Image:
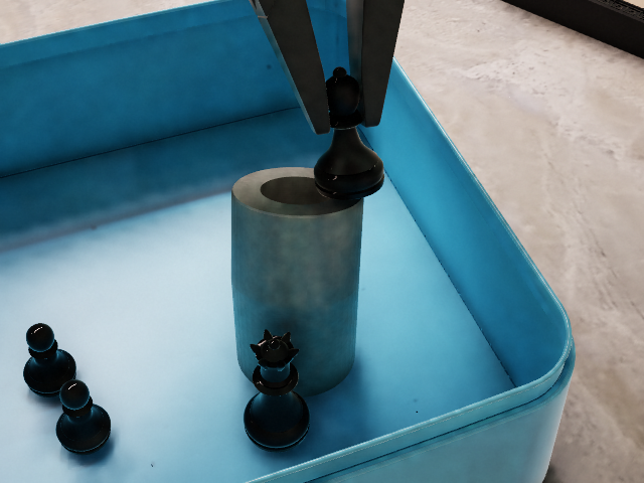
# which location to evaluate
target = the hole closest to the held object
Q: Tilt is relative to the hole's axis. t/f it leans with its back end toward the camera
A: true

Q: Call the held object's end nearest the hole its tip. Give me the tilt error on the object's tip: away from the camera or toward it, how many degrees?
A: Away from the camera, 6°

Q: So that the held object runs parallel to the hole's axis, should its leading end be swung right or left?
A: left

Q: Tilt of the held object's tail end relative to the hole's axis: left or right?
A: left

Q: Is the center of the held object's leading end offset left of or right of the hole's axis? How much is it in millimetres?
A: right, 14.5 mm

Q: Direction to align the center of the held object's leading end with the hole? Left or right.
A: left

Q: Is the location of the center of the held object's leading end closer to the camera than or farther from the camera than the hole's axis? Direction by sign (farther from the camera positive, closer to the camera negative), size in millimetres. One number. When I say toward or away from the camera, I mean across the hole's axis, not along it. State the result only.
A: 0.4
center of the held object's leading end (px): [350, 184]
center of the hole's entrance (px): [297, 190]
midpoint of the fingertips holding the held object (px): [347, 128]
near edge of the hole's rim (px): [296, 204]
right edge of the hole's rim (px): [335, 191]
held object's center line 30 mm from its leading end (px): [340, 84]
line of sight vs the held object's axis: 63°
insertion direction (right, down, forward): [-0.04, 0.91, 0.41]
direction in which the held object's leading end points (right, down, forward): [0.10, 0.86, 0.50]
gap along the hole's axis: 2.3 mm
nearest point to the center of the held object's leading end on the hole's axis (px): [298, 182]
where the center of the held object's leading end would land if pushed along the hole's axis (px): [349, 191]
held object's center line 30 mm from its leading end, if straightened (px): [355, 80]
